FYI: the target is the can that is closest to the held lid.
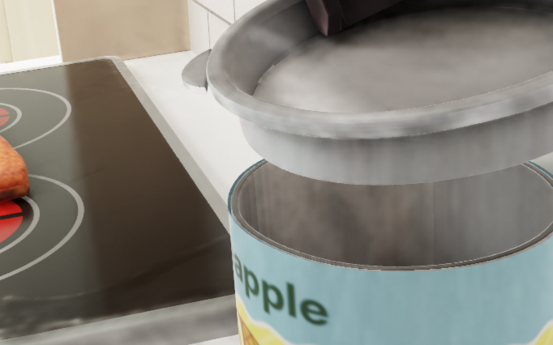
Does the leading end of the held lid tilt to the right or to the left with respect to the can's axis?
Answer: right
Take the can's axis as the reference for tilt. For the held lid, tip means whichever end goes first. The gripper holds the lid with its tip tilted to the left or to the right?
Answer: The tip is tilted to the right.
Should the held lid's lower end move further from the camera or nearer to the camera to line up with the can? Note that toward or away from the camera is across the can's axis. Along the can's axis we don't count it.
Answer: further
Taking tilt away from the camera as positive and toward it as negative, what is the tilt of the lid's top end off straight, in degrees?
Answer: -9°
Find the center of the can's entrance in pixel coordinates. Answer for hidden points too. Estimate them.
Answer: [389, 191]
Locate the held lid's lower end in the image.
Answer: [420, 86]
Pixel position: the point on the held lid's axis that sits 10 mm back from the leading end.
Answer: [411, 30]
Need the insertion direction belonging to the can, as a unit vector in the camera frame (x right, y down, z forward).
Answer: [0.11, 0.95, 0.28]
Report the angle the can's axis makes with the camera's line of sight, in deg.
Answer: 65°
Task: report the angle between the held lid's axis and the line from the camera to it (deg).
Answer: 63°
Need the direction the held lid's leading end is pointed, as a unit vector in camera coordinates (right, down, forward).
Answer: [0.28, 0.88, 0.38]
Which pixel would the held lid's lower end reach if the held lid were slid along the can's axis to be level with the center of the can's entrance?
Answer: [423, 249]
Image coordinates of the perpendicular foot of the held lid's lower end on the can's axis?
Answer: [385, 49]
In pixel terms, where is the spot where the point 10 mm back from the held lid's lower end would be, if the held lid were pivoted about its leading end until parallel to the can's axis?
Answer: [419, 26]
